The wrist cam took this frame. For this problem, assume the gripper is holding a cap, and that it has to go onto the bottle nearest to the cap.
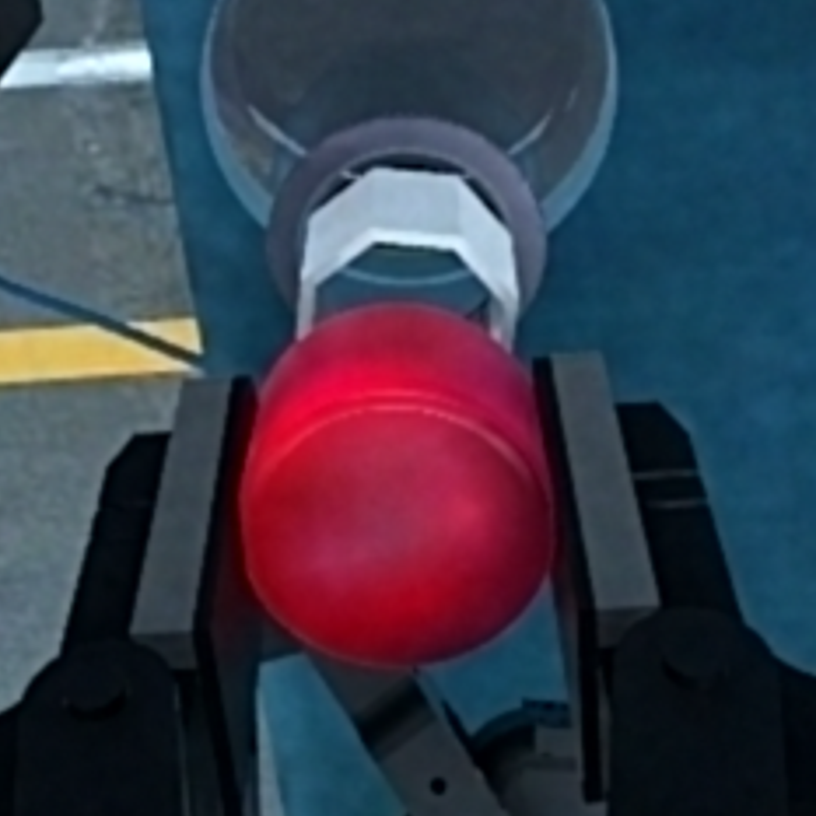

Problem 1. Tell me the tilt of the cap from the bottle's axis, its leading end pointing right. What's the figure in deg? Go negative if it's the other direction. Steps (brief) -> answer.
Leading end at (398, 438)
10 mm back along its center line: (397, 486)
If it were straight, that would be at (398, 494)
The difference has a component of 0.9 px left
At about 10.26 px/mm, that's 0.9 / 10.26 = 0.1 mm
Its rear end leans asin(0.1 / 10) = 1° that way, so its leading end points right
Answer: 1
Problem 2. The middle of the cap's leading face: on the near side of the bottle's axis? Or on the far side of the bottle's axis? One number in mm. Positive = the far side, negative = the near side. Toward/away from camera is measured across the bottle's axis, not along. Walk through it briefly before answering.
Leading end at (398, 438), bottle at (405, 329)
Gap along the axis ≈ 6.9 mm
Pushed straight on, it lands at (399, 403)
Its miss has a component of 73.6 px to the far side
Scale that way ≈ 8.25 px/mm
Offset = 73.6 / 8.25 = 8.9 mm
Answer: 8.9
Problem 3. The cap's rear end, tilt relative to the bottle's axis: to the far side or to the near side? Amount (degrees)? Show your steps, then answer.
Leading end at (398, 438)
10 mm back along its center line: (397, 486)
If it were straight, that would be at (398, 494)
The difference has a component of 7.7 px to the near side
At about 8.73 px/mm, that's 7.7 / 8.73 = 0.9 mm
Its rear end leans asin(0.9 / 10) = 5° that way, so its leading end points to the far side
Answer: 5 degrees to the near side
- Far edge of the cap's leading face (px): (397, 566)
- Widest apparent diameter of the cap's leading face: 289 px
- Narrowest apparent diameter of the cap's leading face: 260 px
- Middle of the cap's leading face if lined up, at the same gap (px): (404, 362)
